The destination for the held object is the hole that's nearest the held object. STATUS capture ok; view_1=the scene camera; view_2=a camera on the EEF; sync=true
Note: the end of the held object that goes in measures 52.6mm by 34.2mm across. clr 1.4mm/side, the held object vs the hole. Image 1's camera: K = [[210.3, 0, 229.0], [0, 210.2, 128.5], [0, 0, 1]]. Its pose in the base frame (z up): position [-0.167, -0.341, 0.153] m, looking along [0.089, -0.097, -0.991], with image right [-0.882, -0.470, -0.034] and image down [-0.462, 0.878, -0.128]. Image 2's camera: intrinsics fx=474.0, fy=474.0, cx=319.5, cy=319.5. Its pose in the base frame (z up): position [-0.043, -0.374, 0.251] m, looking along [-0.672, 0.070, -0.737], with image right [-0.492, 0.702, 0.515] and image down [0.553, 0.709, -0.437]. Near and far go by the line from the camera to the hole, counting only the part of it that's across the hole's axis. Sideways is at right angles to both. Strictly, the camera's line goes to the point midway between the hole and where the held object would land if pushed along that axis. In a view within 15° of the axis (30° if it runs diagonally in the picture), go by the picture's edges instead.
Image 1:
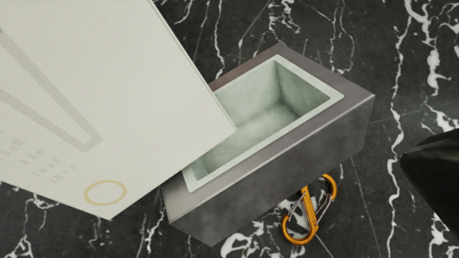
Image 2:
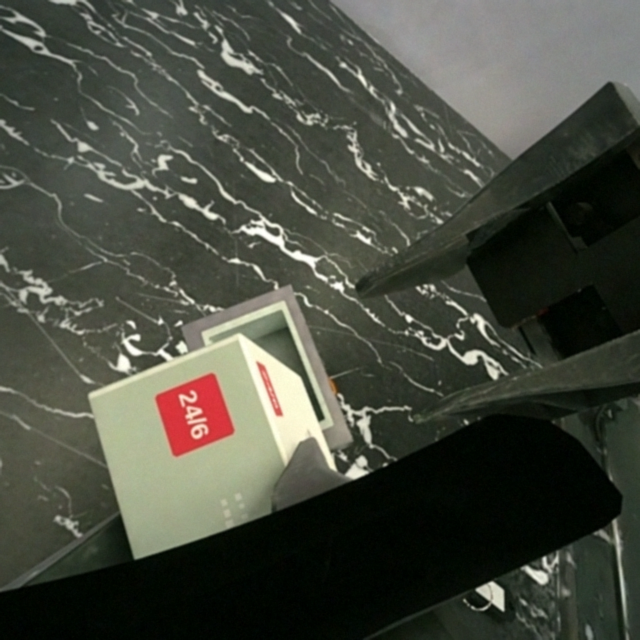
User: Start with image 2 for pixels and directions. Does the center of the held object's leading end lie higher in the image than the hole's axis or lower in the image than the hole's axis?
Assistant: Lower
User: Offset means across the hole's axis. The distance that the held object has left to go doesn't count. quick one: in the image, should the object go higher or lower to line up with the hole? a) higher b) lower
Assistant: a
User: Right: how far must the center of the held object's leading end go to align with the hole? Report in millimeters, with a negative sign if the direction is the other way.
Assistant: -10
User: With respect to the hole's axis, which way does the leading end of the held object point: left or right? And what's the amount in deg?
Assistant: Right, 1°
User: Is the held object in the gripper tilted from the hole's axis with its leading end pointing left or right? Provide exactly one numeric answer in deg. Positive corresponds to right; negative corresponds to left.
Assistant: +1
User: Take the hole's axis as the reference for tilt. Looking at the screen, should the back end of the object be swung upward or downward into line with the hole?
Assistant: upward
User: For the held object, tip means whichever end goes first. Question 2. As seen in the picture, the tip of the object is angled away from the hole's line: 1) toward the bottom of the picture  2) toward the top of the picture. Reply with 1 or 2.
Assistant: 2
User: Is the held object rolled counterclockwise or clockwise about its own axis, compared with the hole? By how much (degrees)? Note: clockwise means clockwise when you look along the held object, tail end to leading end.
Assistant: 0°
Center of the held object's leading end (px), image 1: [165, 144]
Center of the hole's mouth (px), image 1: [241, 110]
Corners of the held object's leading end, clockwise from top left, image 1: [111, 154], [206, 87], [238, 131], [109, 221]
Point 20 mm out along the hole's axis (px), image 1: [225, 70]
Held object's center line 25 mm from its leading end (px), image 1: [114, 100]
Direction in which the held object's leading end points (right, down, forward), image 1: [0.42, 0.59, 0.69]
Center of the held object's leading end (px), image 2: [285, 448]
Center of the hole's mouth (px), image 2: [265, 377]
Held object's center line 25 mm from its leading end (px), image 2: [275, 452]
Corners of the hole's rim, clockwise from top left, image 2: [208, 337], [282, 308], [325, 419], [246, 451]
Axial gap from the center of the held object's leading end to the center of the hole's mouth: 4 mm
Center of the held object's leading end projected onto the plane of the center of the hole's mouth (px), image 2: [286, 448]
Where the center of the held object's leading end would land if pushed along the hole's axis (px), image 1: [170, 149]
